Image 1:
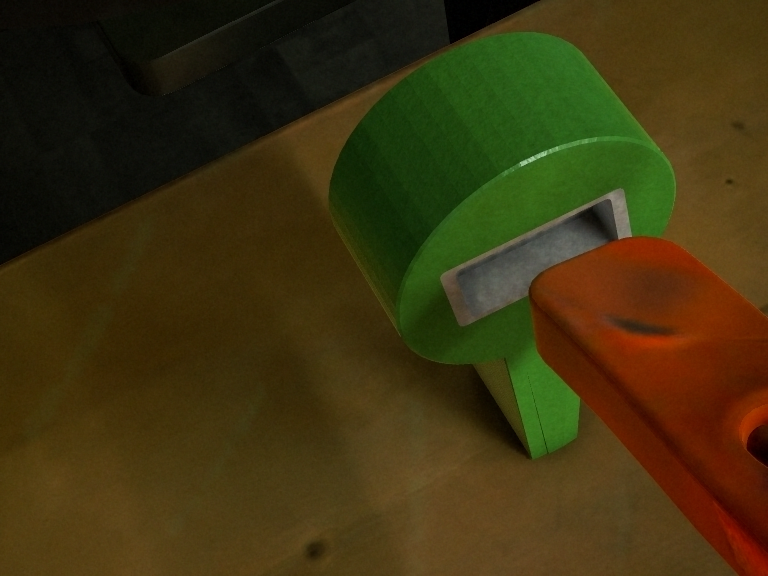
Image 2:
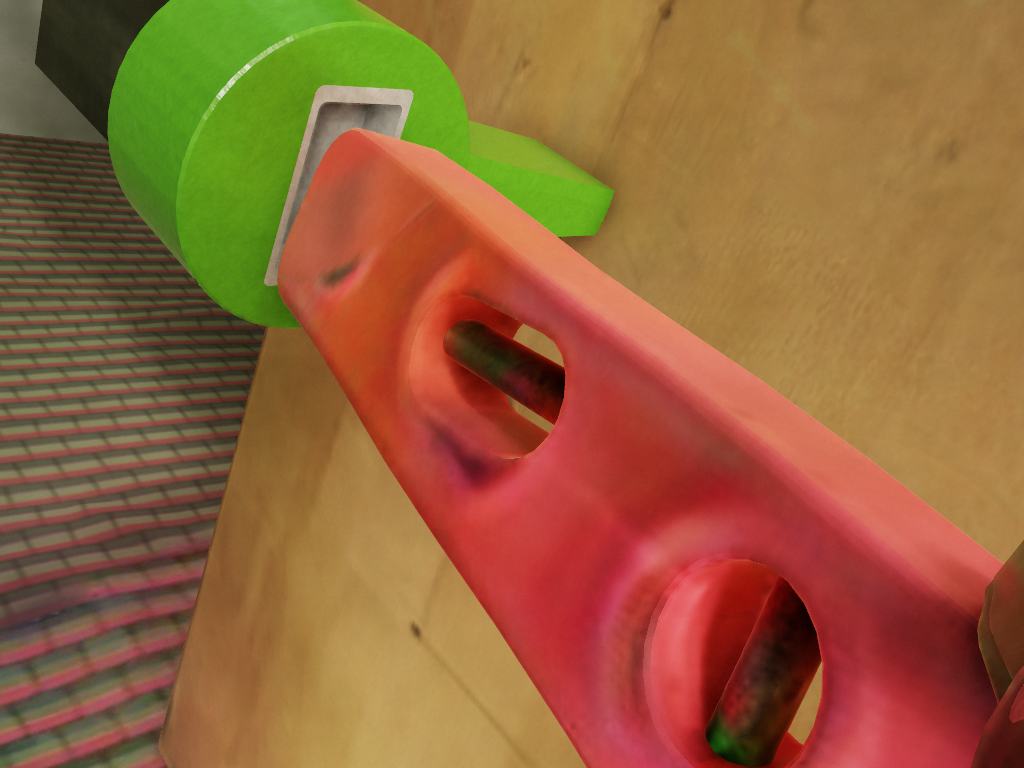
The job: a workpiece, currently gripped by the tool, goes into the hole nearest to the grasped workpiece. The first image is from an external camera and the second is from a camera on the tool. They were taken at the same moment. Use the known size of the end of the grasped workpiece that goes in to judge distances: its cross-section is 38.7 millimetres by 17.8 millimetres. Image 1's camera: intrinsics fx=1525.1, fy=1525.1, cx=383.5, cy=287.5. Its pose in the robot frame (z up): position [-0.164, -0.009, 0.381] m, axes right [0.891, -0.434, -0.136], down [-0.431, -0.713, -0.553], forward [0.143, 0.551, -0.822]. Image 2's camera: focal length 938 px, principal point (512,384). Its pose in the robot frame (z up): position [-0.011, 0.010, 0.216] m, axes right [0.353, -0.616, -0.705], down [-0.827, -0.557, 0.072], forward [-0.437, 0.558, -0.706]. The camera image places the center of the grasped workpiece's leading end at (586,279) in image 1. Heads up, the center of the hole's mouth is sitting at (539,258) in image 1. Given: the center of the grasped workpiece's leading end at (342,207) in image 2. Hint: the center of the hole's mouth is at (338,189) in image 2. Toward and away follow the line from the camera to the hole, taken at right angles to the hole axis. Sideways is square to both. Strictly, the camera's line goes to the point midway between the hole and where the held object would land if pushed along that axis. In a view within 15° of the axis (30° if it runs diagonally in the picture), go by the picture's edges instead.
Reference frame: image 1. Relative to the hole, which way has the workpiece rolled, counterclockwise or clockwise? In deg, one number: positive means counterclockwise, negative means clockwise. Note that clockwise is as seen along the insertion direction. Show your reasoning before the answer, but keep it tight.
Across its leading end, its midline runs from (534,300) to (636,259)
Matched to the hole, that would run from (535,308) to (635,251)
So it's rolled about 10° clockwise
Answer: -10

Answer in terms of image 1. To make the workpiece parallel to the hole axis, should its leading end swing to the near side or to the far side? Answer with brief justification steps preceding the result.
If it were straight, the workpiece would be seen about 60° from end-on
It's seen about 50° from end-on
Its back end leans 60 - 50 = 10° to the near side, so its leading end points to the far side
Answer: Near side

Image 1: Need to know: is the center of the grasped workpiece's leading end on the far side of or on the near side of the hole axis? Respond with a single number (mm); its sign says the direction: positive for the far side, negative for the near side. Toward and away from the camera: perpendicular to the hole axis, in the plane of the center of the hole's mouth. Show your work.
Image 1: leading end at (586,279), hole at (539,258)
Image 2: leading end at (342,207), hole at (338,189)
Let g be the gap along the axis, d the offset away from image 1's camera, and s the offset to the right in image 1
s ≈ 5.7 mm
In image 1 it looks 9.4 mm out along the axis: 0.86 g + 0.52 d = 9.4
In image 2 it looks 2.3 mm across the axis (down is positive): -0.72 d - 0.69 s = 2.3
Solving: g = 16.2 mm, d = -8.7 mm
Answer: -8.7

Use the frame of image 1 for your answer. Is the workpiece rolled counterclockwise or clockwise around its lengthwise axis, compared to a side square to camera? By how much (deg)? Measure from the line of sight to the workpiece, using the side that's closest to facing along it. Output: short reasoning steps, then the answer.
Across its leading end, its midline runs from (534,300) to (636,259)
Square to the camera, that would run from (544,322) to (628,236)
So it's rolled about 34° clockwise
Answer: Clockwise, 34°
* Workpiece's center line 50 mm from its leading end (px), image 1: (729,416)
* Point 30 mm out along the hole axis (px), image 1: (607,355)
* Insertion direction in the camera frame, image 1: [-0.43, -0.71, 0.55]
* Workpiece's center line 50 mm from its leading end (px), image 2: (445,317)
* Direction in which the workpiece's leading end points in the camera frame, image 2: [-0.47, -0.49, 0.73]
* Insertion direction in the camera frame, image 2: [-0.62, -0.56, 0.56]
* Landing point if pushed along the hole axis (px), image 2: (302,173)
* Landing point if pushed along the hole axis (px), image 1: (549,227)

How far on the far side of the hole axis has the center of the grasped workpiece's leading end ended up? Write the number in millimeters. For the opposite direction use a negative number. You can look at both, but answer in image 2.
-10.1

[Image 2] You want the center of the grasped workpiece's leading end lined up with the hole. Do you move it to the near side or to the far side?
Far side
